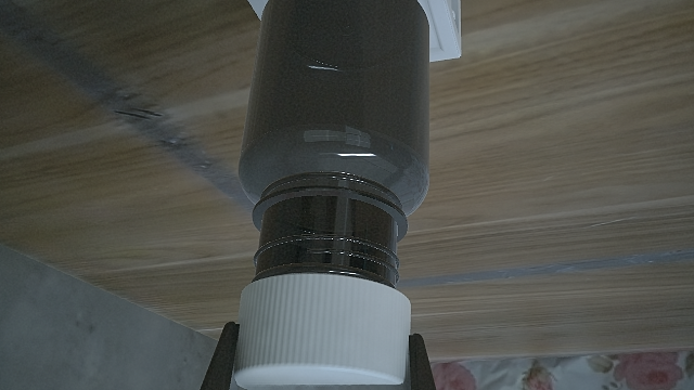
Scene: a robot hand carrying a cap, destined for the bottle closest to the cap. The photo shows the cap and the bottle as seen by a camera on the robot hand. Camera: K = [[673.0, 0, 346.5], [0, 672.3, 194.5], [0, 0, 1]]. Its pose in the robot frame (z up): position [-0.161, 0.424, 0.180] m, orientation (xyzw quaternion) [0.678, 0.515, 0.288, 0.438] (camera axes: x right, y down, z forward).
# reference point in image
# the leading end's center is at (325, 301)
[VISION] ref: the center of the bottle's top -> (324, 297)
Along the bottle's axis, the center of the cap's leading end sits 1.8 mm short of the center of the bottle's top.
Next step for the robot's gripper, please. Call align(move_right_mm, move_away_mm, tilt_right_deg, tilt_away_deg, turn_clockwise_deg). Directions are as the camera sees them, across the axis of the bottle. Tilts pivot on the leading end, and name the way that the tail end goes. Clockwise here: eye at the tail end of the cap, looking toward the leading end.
align(-0.5, 2.1, 0, 0, 0)

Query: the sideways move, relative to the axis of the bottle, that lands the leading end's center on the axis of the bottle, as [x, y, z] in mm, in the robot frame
[1.8, -1.2, 0.0]

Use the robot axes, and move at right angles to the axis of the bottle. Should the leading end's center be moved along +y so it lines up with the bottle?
no

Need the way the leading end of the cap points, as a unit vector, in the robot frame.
[-0.01, -0.01, -1.00]
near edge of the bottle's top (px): (326, 271)
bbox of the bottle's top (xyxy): [250, 270, 397, 318]
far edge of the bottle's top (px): (322, 318)
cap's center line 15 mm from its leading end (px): (321, 370)
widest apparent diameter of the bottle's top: 148 px
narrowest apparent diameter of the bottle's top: 47 px
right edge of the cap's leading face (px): (409, 307)
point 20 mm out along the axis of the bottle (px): (316, 387)
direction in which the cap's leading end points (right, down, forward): [0.05, -0.89, 0.44]
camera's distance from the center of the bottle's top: 15.3 cm
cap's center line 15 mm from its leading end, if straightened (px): (320, 370)
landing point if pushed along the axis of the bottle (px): (326, 294)
